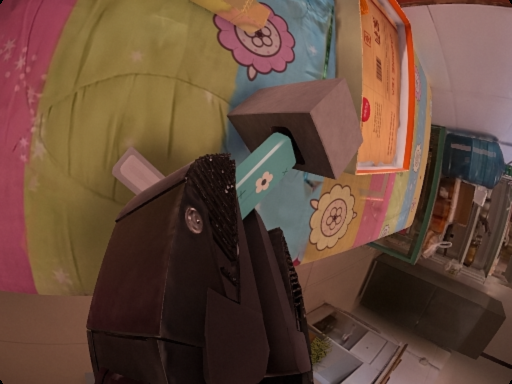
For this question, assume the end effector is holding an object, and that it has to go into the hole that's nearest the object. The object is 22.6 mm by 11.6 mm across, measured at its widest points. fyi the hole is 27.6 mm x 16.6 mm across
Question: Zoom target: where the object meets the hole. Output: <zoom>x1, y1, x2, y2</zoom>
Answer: <zoom>220, 110, 320, 210</zoom>
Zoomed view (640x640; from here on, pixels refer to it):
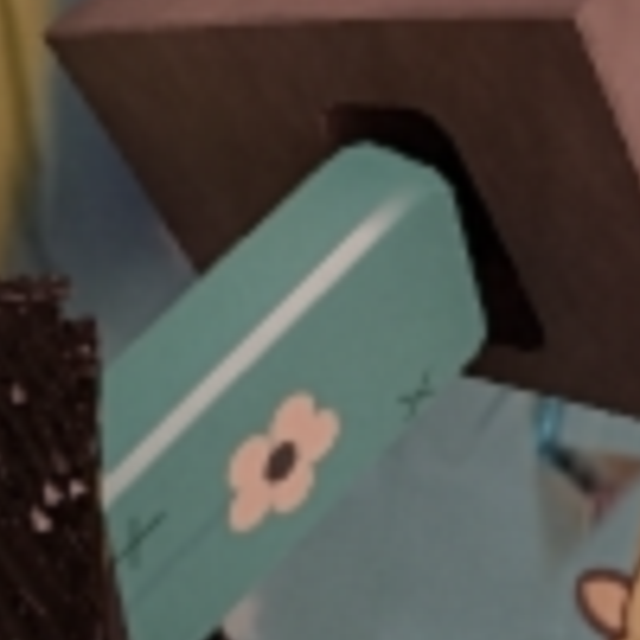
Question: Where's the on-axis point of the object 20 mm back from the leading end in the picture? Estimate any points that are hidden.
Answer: (280, 384)
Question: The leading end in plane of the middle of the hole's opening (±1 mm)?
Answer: Yes
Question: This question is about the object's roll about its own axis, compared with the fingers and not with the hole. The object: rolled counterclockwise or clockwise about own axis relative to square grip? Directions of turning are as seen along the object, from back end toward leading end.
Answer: Clockwise
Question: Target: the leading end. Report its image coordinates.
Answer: (430, 235)
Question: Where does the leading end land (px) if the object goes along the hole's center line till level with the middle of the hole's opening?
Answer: (434, 232)
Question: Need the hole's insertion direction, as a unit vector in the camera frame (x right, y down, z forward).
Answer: [0.65, -0.71, 0.27]
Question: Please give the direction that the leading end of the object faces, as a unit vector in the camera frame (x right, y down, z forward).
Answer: [0.68, -0.70, 0.23]
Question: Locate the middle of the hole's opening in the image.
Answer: (433, 230)
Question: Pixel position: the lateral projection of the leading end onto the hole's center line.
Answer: (430, 234)
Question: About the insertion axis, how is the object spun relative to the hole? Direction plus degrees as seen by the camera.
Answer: CW 16.3°
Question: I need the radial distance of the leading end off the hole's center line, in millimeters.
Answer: 0 mm
